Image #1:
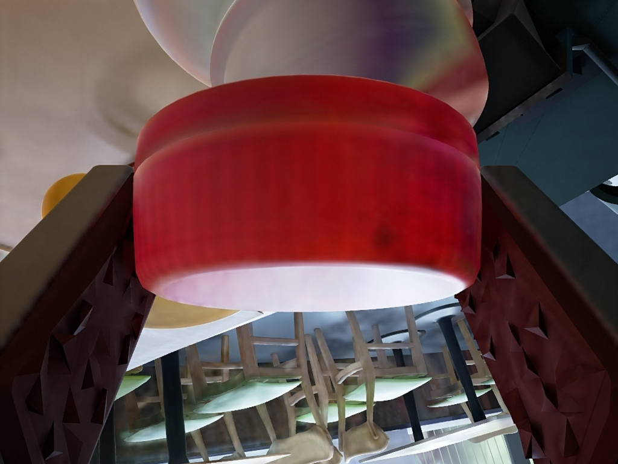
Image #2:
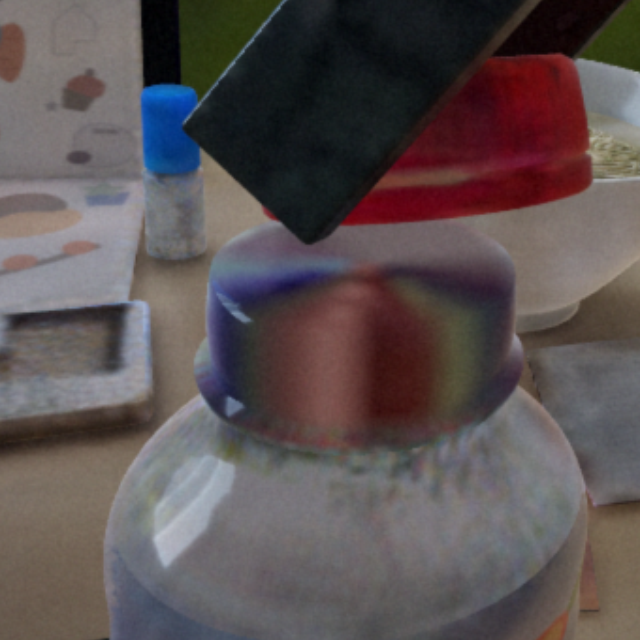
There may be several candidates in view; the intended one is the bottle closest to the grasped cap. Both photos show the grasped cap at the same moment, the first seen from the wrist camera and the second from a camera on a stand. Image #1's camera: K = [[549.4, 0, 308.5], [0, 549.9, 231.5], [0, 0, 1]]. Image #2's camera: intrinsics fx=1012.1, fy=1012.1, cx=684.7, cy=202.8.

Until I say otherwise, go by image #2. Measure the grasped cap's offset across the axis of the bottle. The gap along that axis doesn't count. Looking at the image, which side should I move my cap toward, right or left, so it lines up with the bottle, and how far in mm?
Left, 7.6 mm
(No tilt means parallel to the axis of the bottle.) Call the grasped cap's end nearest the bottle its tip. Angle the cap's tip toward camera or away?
away
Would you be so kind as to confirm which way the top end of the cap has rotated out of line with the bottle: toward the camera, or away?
Away
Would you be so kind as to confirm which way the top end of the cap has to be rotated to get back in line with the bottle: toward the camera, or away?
Toward
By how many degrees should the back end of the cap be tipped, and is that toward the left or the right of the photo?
7.9°, toward the right.
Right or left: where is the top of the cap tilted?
left
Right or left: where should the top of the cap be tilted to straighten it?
right
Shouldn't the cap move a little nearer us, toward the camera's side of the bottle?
Yes
